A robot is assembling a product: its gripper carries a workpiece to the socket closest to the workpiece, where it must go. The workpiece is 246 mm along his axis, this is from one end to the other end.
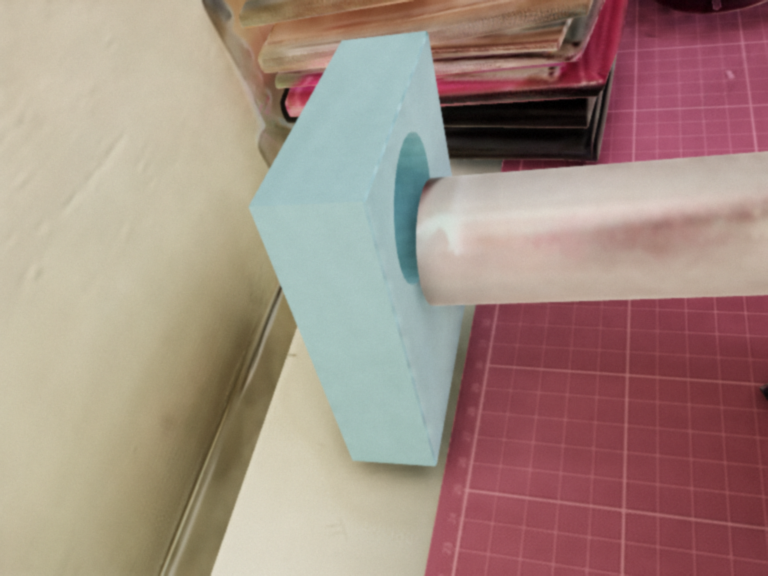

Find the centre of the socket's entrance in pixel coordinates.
[414, 208]
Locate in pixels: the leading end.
[433, 241]
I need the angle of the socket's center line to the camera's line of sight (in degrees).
76°
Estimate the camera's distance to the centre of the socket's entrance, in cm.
20.8 cm
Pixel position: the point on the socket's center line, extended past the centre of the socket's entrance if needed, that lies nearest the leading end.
[417, 207]
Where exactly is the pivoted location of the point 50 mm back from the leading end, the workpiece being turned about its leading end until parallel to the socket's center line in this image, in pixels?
[595, 236]
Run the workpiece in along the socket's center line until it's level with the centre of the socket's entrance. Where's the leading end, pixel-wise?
[430, 241]
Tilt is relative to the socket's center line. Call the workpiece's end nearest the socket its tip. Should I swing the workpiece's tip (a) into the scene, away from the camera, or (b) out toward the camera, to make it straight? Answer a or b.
b
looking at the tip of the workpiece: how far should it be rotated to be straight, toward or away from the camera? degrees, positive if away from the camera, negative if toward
-2°
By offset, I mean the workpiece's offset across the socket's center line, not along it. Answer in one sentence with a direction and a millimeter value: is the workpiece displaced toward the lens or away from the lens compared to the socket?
It is displaced 19.6 mm away from the lens.
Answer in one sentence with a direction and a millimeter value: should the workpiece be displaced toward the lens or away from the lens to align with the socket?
It should be displaced 19.6 mm toward the lens.
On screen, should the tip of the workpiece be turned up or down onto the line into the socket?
up
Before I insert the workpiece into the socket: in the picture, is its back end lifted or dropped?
Lifted
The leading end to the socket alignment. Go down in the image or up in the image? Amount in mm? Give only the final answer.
Up, 10.4 mm
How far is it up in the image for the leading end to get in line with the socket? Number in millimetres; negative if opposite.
10.4
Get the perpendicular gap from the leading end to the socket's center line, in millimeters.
22.2 mm
